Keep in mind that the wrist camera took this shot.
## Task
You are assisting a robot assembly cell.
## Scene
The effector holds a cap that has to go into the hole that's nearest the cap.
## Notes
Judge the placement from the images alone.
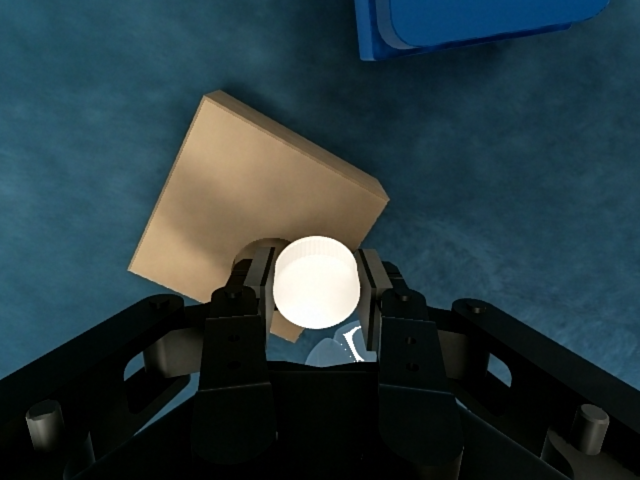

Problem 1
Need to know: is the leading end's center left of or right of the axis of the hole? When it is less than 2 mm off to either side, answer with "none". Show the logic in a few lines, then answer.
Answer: Leading end at [316, 273], hole at [272, 275]
Gap along the axis ≈ 6.3 mm
Pushed straight in, it lands at [315, 265]
Its miss has a component of 42.2 px right
Scale that way ≈ 2.5 px/mm
Offset = 42.2 / 2.5 = 16.9 mm
=> Right
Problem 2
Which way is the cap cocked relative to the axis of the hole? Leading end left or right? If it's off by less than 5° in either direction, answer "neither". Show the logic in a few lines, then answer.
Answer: Leading end at [316, 273]
10 mm back along its center line: [316, 287]
If it were straight, that would be at [316, 286]
The difference has a component of 0.0 px left
At about 2.75 px/mm, that's 0.0 / 2.75 = 0.0 mm
Its back end leans asin(0.0 / 10) = 0° that way
=> neither
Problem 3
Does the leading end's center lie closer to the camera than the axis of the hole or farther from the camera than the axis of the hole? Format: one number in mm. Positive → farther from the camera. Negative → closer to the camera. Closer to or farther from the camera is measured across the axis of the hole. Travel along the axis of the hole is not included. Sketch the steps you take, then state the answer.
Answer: Leading end at [316, 273], hole at [272, 275]
Gap along the axis ≈ 6.3 mm
Pushed straight in, it lands at [315, 265]
Its miss has a component of 11.7 px closer to the camera
Scale that way ≈ 2.21 px/mm
Offset = 11.7 / 2.21 = 5.3 mm
=> -5.3
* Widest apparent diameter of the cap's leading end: 83 px
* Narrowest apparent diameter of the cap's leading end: 71 px
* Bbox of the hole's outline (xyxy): [231, 237, 314, 310]
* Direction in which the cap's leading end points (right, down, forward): [-0.03, -0.44, 0.90]
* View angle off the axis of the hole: 29°
